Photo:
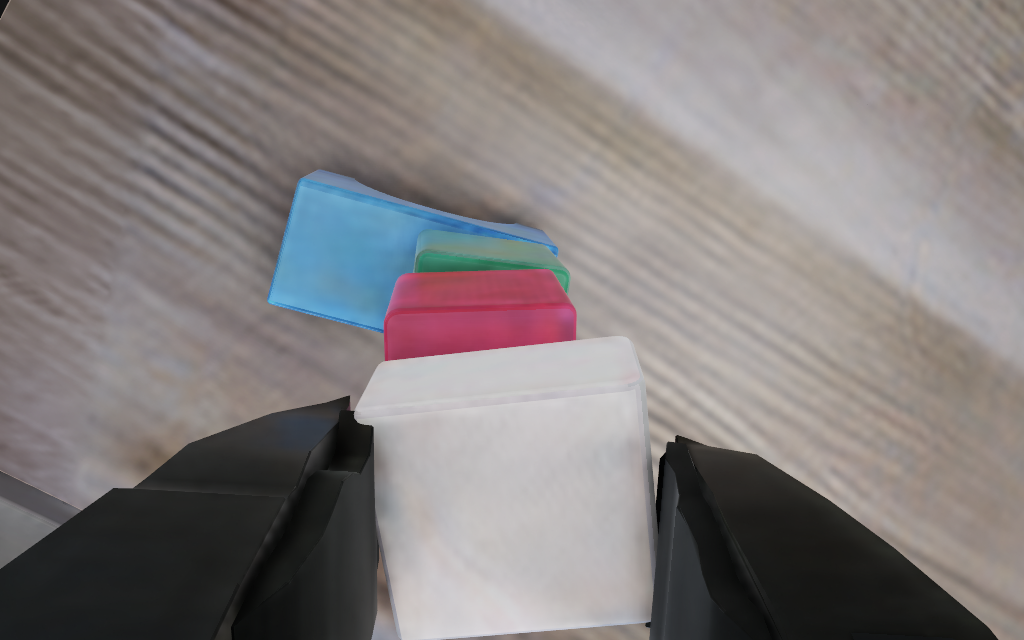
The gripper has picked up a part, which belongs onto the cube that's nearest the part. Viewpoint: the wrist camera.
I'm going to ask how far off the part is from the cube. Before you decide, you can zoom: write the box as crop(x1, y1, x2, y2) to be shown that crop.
crop(240, 60, 820, 640)
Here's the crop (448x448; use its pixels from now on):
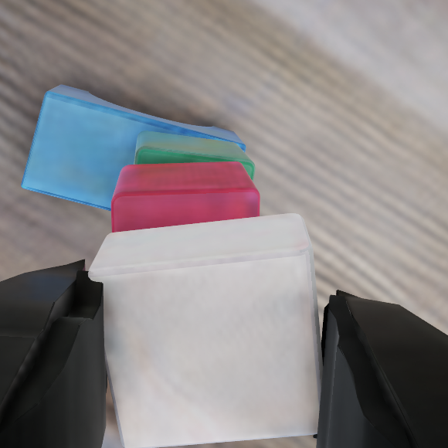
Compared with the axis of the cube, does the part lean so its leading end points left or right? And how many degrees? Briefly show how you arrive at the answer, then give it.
Leading end at [214, 305]
10 mm back along its center line: [212, 337]
If it were straight, that would be at [220, 333]
The difference has a component of 9.5 px left
At about 6.88 px/mm, that's 9.5 / 6.88 = 1.4 mm
Its back end leans asin(1.4 / 10) = 8° that way, so its leading end points right
Answer: 8° right
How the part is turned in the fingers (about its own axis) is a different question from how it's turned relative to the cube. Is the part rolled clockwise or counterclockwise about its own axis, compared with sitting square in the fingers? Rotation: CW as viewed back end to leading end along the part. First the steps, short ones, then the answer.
Across its leading end, its midline runs from [121, 314] to [309, 296]
Square in the fingers, that would run from [119, 299] to [309, 311]
So it's rolled about 10° counterclockwise
Answer: Counterclockwise
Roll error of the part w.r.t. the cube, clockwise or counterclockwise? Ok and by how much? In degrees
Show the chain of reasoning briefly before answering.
Across its leading end, its midline runs from [121, 314] to [309, 296]
Matched to the cube, that would run from [120, 303] to [309, 307]
So it's rolled about 8° counterclockwise
Answer: 8° counterclockwise
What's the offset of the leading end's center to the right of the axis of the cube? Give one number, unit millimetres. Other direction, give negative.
3.3
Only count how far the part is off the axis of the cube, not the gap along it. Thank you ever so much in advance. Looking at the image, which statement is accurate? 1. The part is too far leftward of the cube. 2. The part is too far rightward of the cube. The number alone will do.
2
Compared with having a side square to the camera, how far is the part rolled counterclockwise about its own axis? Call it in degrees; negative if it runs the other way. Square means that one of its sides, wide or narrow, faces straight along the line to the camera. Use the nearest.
11
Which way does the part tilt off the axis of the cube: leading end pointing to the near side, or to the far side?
Near side
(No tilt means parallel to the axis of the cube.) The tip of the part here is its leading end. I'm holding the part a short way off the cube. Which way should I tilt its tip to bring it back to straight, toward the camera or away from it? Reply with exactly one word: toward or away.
away
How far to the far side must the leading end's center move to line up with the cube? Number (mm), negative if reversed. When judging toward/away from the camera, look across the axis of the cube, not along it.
1.5
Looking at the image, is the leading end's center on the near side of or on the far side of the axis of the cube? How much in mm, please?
1.5 mm to the near side
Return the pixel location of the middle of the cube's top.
[187, 264]
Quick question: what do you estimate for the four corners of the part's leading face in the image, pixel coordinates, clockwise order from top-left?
[105, 231], [301, 209], [316, 375], [136, 391]
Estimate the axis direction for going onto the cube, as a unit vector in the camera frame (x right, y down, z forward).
[-0.09, -0.24, 0.97]
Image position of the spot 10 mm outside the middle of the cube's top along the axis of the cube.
[190, 282]
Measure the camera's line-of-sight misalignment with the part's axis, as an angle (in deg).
28
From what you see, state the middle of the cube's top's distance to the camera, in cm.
12.6 cm
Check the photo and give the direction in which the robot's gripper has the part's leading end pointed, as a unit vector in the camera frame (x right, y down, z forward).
[0.04, -0.31, 0.95]
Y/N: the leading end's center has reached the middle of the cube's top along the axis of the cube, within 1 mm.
No
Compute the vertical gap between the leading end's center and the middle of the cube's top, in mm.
25.7
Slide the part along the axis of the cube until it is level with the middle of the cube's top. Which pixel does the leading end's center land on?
[202, 253]
